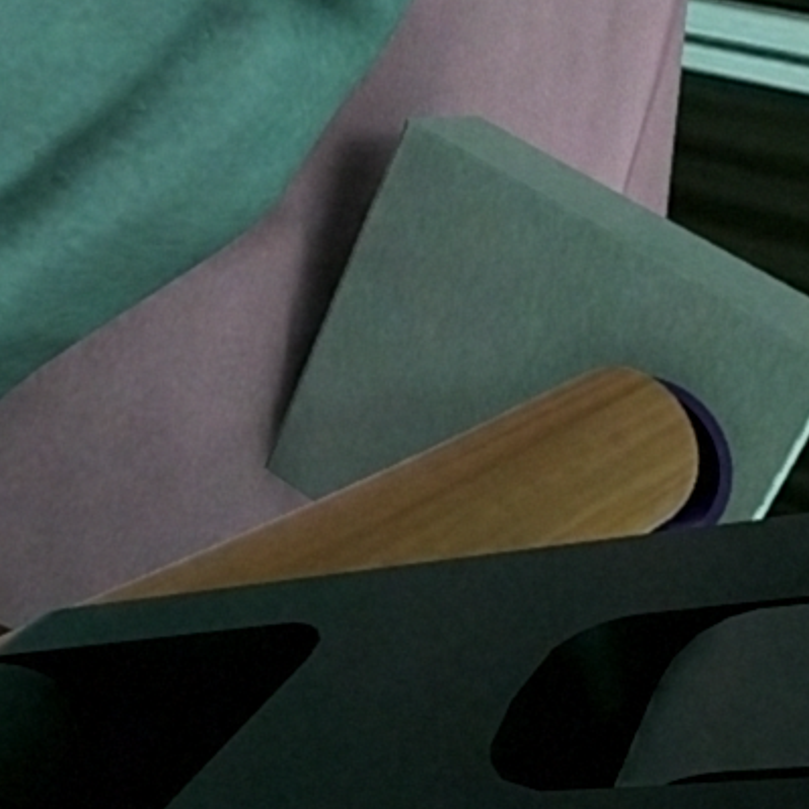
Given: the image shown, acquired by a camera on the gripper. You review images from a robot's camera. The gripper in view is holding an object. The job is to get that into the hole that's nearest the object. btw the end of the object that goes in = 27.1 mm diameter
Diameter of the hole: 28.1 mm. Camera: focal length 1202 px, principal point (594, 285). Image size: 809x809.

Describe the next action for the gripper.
Swing the object's rear end 11° right and 3° up in the image, pivoting on its leading end. Move the object 2.2 mm left and 8.1 mm down in the image. Then slide it straight in.
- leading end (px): (628, 443)
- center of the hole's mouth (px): (642, 465)
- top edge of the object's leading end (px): (626, 364)
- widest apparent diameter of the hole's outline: 161 px
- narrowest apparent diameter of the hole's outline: 144 px
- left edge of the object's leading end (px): (559, 431)
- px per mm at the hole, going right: 5.4
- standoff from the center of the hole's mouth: 14.2 mm
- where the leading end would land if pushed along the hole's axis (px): (654, 422)
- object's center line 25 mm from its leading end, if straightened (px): (573, 489)
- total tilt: 11°
